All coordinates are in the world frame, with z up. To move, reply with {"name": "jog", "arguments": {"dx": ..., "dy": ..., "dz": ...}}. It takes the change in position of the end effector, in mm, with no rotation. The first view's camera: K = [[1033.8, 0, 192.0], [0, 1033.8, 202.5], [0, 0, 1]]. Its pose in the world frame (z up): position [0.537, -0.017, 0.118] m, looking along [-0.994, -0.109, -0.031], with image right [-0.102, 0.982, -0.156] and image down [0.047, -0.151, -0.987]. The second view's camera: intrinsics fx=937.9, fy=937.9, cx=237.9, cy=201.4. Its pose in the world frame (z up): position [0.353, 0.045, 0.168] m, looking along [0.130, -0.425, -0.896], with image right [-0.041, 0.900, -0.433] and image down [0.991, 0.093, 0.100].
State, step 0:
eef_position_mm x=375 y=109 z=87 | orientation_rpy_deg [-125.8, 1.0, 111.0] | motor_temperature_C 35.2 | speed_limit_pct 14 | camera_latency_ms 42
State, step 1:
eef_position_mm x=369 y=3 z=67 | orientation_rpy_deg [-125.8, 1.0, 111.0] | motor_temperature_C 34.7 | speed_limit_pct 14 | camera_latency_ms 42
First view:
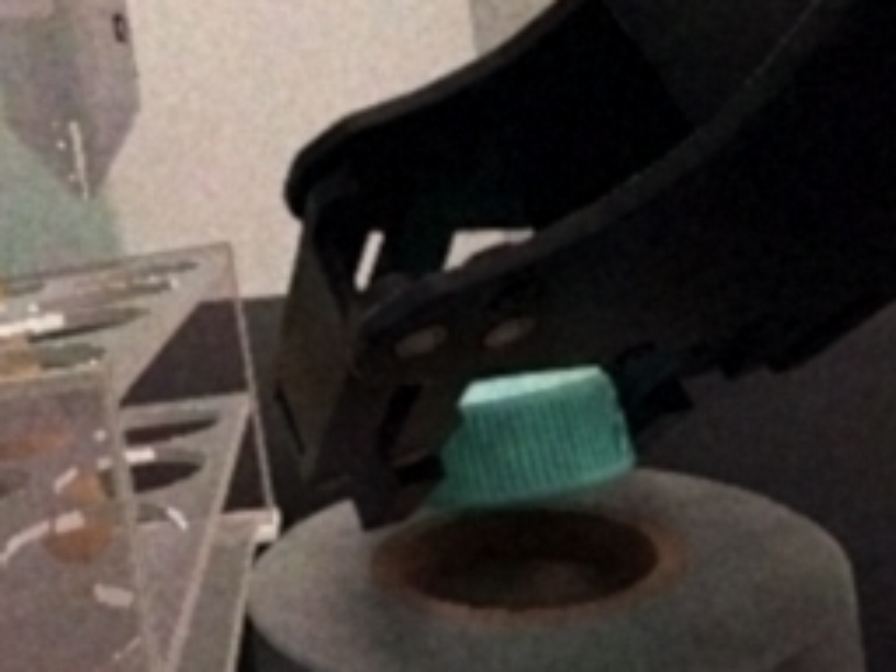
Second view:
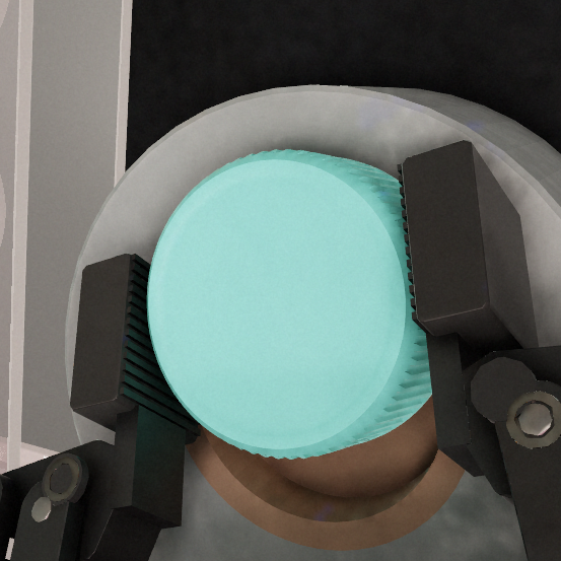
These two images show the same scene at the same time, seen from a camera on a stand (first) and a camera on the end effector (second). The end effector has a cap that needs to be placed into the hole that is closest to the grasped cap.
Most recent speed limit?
14%
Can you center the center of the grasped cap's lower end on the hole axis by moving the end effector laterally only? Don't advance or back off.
{"name": "jog", "arguments": {"dx": 13, "dy": -3, "dz": 0}}
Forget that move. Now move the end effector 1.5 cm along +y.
{"name": "jog", "arguments": {"dx": 0, "dy": 15, "dz": 0}}
